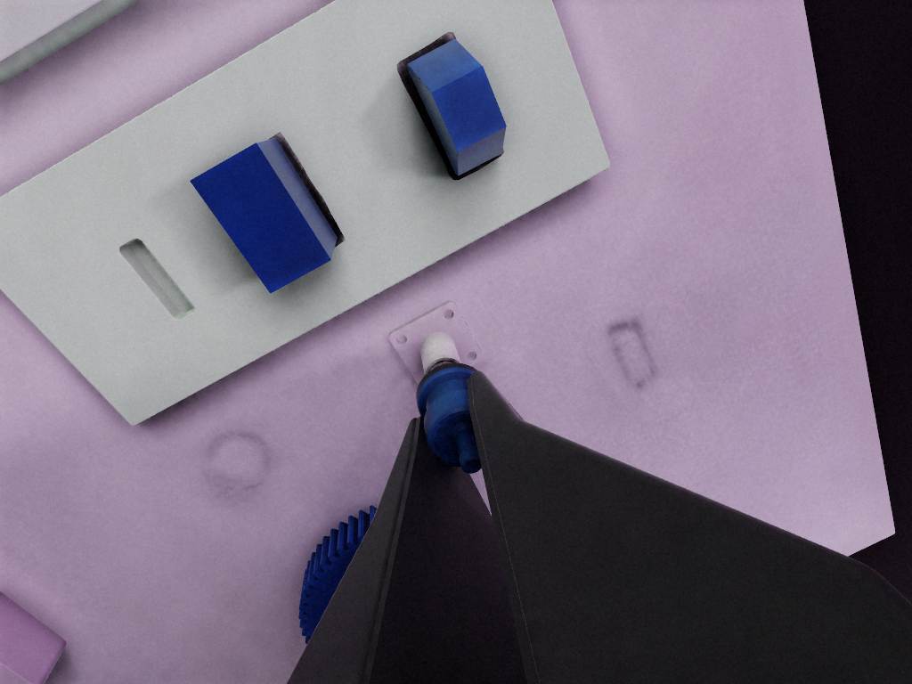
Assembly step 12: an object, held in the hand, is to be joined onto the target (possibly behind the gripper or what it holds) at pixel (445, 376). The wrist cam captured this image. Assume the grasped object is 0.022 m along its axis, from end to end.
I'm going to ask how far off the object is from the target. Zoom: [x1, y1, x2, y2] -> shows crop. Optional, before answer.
[360, 340, 520, 500]
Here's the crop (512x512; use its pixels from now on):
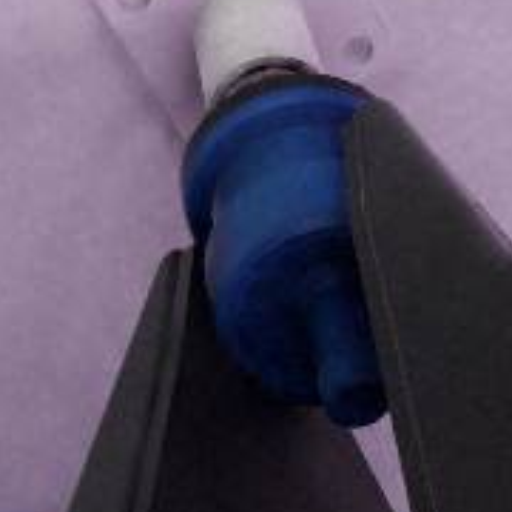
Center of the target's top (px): (272, 116)
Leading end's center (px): (292, 168)
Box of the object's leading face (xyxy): [178, 68, 404, 262]
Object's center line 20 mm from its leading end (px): (352, 379)
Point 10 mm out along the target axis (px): (292, 190)
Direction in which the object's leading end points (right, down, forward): [-0.16, -0.47, 0.87]
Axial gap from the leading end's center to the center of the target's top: 7 mm
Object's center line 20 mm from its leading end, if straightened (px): (344, 353)
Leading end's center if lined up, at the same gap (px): (286, 167)
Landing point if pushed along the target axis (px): (278, 117)
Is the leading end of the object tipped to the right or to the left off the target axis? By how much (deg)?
0°
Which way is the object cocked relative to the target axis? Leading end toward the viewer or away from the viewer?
Toward
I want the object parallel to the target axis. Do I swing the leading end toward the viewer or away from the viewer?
Away
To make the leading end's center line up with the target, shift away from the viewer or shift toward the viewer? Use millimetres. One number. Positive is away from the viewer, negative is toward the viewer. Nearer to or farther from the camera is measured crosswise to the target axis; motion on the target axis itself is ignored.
0
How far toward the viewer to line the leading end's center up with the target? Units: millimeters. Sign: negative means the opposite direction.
0
